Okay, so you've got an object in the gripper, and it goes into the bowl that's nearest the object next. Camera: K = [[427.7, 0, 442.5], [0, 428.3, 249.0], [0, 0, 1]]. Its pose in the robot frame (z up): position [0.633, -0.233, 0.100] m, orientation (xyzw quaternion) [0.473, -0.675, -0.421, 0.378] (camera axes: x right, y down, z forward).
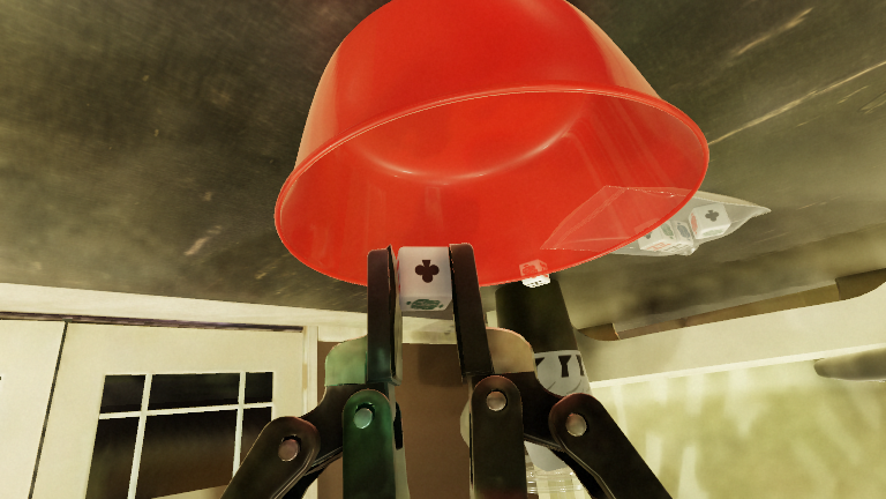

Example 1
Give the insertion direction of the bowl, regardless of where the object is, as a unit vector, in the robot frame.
[0.00, 0.00, -1.00]

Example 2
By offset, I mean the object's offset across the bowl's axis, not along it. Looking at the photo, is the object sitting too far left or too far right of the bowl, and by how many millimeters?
Too far left, 20.6 mm

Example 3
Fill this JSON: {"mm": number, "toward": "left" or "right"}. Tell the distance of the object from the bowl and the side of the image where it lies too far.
{"mm": 20.6, "toward": "left"}

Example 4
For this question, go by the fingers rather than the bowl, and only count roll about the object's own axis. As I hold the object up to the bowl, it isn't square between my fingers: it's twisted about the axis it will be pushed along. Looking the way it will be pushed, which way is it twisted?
Clockwise

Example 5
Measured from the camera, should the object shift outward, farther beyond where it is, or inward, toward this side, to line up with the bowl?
Inward

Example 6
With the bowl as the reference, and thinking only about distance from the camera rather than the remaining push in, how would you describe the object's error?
Further from the camera than the target

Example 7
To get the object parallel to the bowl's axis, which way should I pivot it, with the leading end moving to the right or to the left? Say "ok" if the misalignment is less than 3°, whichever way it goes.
ok

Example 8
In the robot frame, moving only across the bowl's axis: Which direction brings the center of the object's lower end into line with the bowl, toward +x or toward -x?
+x

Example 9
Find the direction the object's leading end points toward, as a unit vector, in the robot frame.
[-0.03, -0.02, -1.00]
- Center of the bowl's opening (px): (486,230)
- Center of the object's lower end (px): (421,255)
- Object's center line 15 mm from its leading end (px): (424,301)
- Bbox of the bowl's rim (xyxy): [279, 90, 702, 288]
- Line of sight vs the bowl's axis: 67°
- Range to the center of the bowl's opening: 12.9 cm
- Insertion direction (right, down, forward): [-0.11, -0.93, 0.36]
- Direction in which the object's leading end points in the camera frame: [-0.08, -0.92, 0.38]
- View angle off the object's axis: 68°
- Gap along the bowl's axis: 2.3 mm
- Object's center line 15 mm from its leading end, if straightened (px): (426,301)
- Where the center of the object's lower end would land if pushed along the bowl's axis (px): (421,249)
